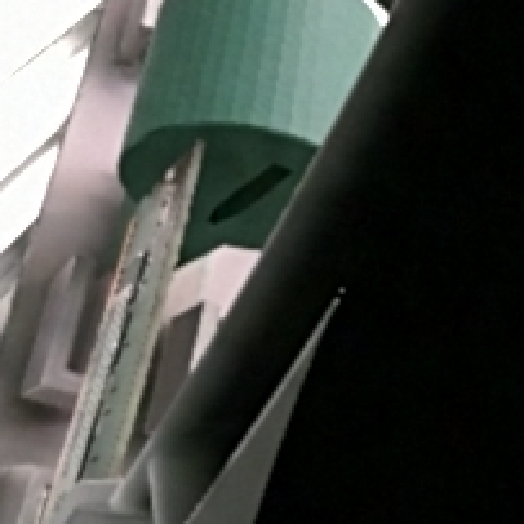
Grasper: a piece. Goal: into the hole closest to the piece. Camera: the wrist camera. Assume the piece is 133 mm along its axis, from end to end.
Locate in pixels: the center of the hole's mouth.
[244, 197]
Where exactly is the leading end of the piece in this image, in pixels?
[166, 177]
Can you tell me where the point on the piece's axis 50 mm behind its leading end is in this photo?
[98, 421]
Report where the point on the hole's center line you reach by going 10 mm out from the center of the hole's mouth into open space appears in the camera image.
[236, 242]
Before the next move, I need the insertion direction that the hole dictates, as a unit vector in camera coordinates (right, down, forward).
[0.25, -0.87, 0.44]
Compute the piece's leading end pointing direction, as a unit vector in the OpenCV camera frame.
[0.27, -0.81, 0.52]
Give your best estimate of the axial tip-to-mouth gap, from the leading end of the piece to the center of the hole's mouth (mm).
2.4 mm
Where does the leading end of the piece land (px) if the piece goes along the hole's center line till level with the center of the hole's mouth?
[169, 167]
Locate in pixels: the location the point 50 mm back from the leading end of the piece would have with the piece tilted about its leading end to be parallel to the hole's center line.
[104, 429]
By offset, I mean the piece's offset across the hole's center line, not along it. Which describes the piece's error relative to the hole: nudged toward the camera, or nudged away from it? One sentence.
It's nudged toward the camera.
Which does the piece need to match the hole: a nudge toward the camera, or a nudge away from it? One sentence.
It needs a nudge away from the camera.
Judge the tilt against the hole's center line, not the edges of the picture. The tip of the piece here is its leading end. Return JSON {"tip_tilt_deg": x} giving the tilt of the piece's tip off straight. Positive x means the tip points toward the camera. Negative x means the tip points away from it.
{"tip_tilt_deg": -6}
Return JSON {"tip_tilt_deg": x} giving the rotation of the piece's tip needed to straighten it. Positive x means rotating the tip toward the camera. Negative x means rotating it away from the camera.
{"tip_tilt_deg": 6}
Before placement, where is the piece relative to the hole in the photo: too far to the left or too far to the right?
It's too far to the left.
